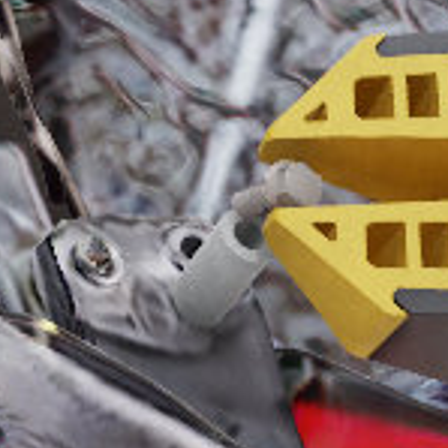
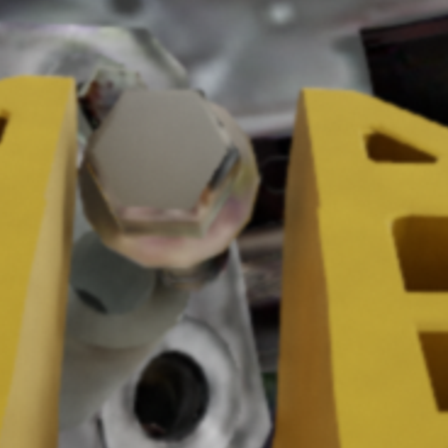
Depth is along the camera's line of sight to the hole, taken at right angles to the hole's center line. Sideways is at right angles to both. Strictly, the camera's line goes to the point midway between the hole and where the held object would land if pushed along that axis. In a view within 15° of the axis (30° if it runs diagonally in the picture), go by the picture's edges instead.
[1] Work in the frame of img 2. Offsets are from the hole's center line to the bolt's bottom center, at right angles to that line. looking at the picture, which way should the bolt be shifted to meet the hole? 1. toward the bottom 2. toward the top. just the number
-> 1
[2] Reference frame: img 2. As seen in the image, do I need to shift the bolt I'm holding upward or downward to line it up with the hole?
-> downward
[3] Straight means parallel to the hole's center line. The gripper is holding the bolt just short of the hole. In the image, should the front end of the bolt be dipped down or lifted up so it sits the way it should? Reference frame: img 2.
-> down
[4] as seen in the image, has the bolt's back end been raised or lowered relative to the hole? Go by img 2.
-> it's been lowered.
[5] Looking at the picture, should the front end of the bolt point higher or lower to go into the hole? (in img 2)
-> lower
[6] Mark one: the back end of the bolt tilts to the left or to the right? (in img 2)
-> left
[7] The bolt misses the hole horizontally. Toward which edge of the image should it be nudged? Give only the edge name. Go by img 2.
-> left
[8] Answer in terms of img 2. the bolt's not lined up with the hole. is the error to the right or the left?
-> to the right
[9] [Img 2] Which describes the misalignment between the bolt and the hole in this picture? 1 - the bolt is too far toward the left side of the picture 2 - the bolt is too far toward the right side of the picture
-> 2
